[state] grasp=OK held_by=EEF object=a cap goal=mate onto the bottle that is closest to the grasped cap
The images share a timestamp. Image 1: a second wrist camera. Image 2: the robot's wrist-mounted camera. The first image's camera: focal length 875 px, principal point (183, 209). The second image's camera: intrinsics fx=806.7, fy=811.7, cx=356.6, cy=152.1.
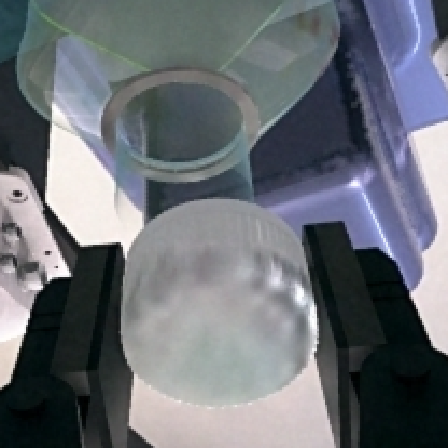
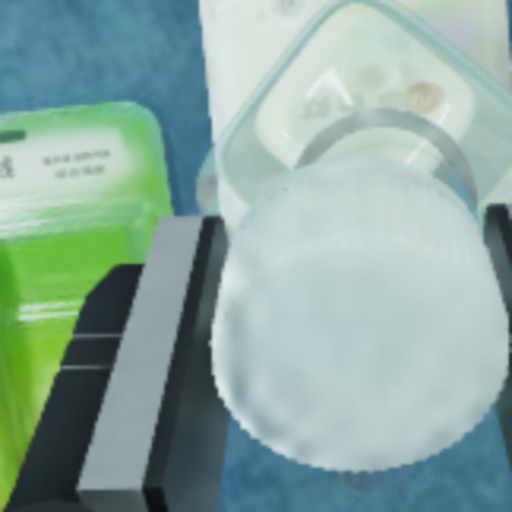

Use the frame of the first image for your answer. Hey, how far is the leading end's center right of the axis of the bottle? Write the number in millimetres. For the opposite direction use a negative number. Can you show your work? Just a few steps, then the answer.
Leading end at (215, 272), bottle at (180, 130)
Gap along the axis ≈ 35.1 mm
Pushed straight on, it lands at (204, 129)
Its miss has a component of 23.8 px right
Scale that way ≈ 4.98 px/mm
Offset = 23.8 / 4.98 = 4.8 mm
Answer: +4.8
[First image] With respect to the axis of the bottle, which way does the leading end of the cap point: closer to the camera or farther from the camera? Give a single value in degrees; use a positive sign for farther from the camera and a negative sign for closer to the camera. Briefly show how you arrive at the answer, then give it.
If it were straight, the cap would be seen about 55° from end-on
It's seen about 39° from end-on
Its rear end leans 55 - 39 = 16° closer to the camera, so its leading end points farther from the camera
Answer: +16
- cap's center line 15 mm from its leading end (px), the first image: (219, 332)
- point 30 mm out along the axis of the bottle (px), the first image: (187, 251)
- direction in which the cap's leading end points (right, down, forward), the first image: [-0.01, -0.58, 0.82]
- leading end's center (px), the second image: (356, 271)
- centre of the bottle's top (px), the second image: (382, 204)
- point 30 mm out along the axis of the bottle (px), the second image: (392, 259)
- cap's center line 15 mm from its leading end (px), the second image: (361, 350)
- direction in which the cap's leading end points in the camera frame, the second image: [-0.03, -0.43, 0.90]
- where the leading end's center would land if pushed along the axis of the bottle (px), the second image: (353, 204)
